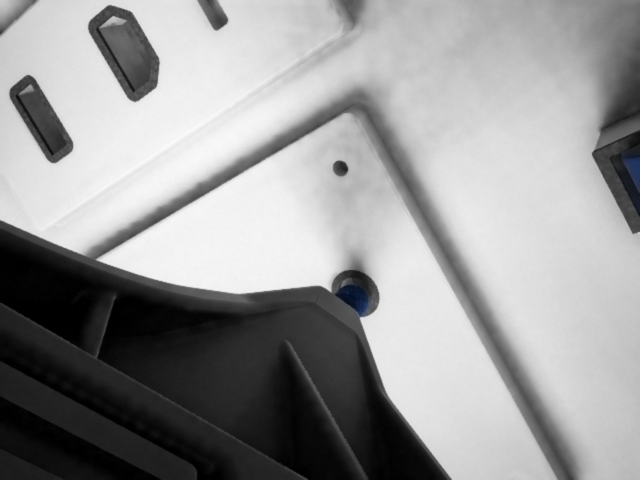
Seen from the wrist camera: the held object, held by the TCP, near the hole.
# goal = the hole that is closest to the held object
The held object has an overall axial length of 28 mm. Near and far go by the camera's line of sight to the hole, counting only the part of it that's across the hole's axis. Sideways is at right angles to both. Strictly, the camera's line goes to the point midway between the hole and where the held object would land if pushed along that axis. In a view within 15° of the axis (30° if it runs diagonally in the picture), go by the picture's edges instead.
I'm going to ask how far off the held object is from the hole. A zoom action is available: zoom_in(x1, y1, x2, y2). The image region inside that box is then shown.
zoom_in(300, 240, 400, 340)
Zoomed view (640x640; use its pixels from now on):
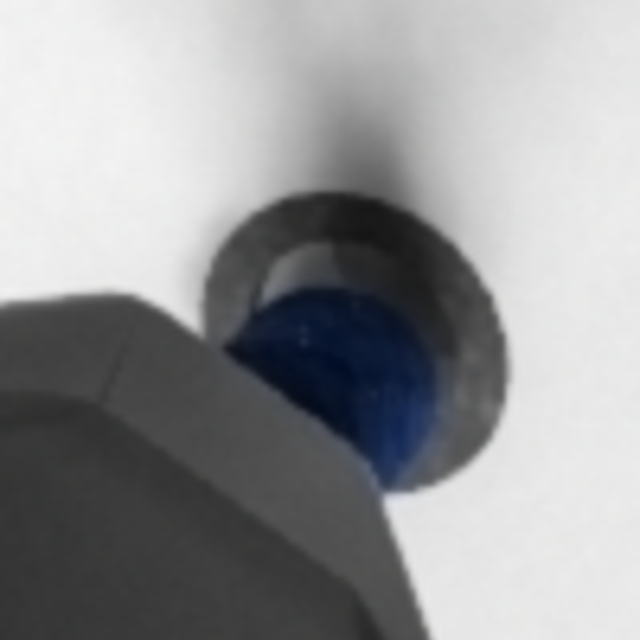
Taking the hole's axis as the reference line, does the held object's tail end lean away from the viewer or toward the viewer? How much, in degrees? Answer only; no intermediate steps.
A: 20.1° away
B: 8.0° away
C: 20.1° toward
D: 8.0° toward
D
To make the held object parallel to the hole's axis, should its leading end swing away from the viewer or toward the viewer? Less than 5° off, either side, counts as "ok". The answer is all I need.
toward
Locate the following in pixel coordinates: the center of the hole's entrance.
(352, 345)
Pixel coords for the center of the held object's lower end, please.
(335, 384)
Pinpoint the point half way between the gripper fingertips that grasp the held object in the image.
(61, 514)
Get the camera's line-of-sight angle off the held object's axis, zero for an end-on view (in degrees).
25.0°
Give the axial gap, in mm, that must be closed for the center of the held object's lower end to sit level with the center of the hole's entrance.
3 mm
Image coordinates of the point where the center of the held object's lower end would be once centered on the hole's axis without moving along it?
(323, 377)
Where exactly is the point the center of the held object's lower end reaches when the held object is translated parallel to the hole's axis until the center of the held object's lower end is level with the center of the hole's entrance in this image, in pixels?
(364, 352)
